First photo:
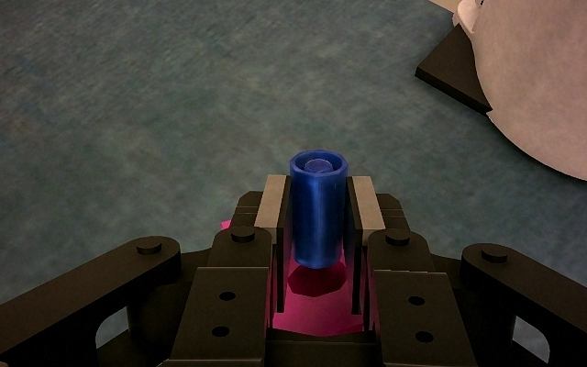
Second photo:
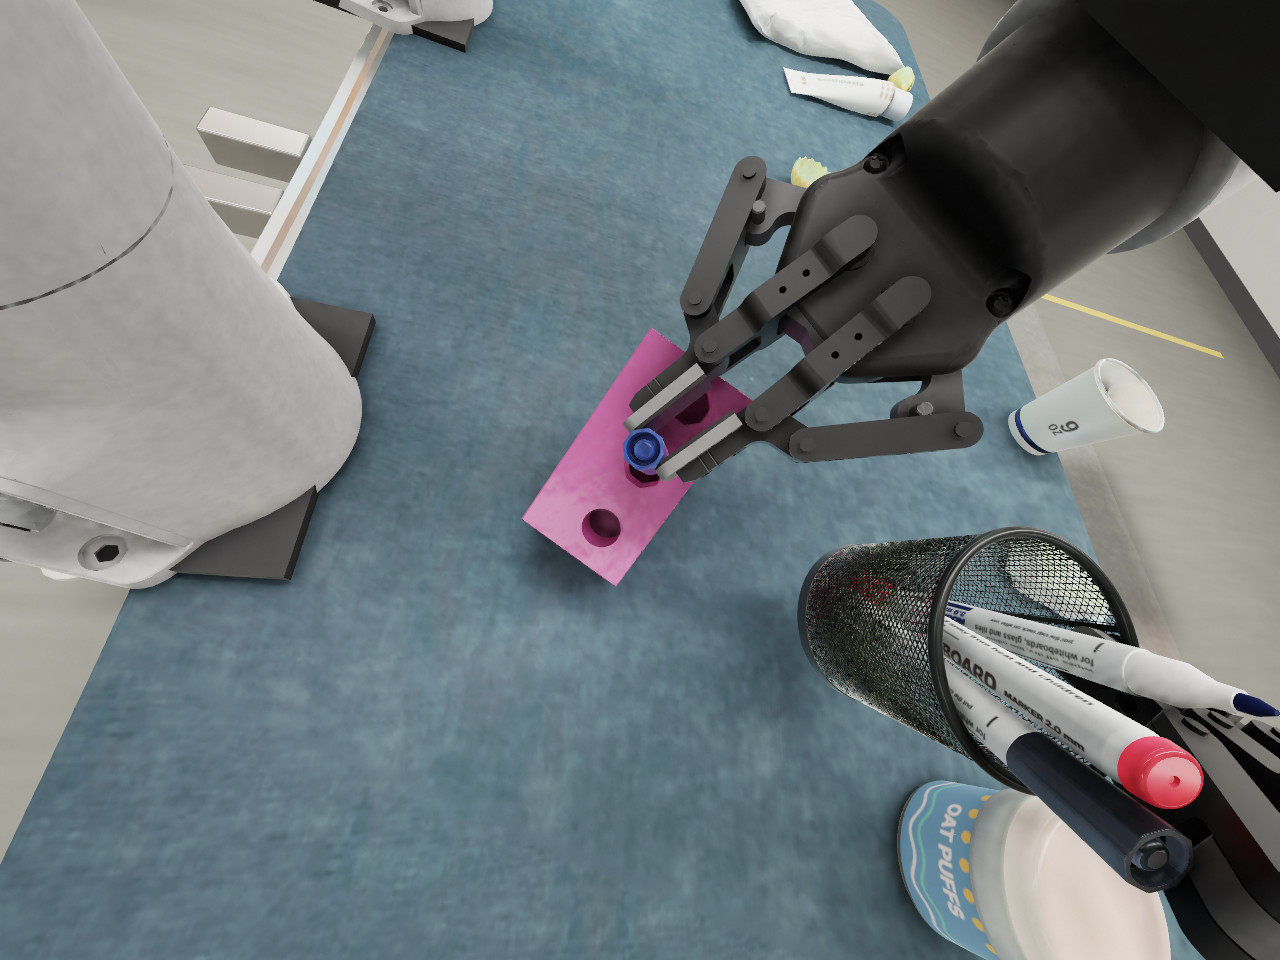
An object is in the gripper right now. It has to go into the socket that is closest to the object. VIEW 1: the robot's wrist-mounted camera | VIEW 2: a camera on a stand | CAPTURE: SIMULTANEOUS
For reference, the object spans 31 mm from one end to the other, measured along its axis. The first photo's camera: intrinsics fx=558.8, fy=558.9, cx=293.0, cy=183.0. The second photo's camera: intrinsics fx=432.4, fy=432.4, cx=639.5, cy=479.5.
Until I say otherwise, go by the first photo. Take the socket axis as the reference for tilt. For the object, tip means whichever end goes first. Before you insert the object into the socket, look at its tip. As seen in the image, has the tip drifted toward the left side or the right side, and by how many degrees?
The left side, 10 degrees
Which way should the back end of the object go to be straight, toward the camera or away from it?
Away from the camera, by 5°.
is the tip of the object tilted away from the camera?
yes
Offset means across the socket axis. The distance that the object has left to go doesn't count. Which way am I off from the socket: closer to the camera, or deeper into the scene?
Closer to the camera.
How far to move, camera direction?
7 mm away from the camera.
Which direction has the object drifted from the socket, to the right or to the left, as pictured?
It has drifted to the right.
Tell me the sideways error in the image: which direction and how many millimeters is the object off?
Right, 1 mm
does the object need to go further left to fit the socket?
yes
